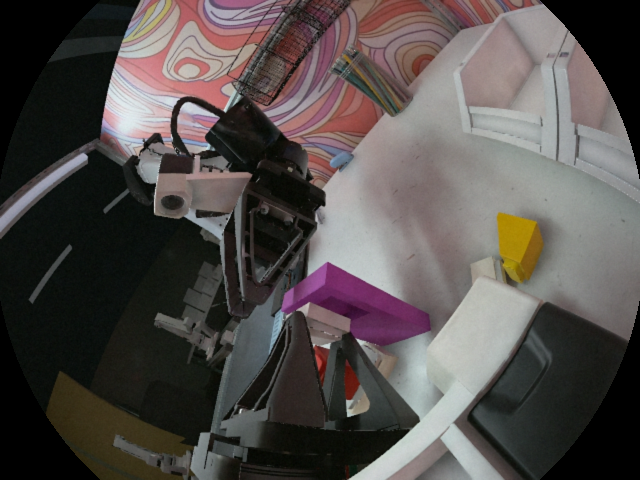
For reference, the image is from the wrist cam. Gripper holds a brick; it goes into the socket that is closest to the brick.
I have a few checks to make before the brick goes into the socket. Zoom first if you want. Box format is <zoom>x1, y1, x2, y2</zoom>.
<zoom>210, 230, 400, 420</zoom>
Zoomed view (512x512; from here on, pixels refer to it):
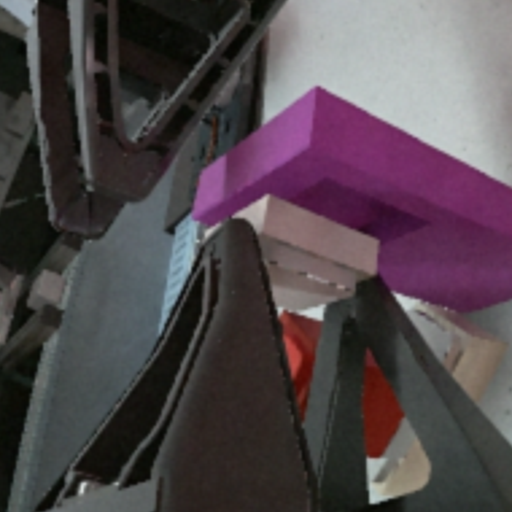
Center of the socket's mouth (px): (339, 223)
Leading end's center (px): (289, 236)
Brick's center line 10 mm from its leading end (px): (283, 273)
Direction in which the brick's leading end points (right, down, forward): [0.14, -0.71, 0.69]
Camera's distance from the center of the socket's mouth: 15.4 cm
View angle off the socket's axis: 64.7°
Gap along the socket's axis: 5 mm
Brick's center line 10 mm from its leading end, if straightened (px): (284, 273)
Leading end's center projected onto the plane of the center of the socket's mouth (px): (291, 219)
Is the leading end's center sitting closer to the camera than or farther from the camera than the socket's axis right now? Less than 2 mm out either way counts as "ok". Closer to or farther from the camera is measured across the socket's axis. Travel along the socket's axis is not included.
ok
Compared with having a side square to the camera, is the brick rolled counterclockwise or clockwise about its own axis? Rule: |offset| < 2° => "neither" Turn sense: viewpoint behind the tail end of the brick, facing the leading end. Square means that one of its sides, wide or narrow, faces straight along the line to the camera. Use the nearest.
Clockwise
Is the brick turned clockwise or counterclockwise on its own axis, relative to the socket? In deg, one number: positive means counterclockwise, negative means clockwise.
1.2
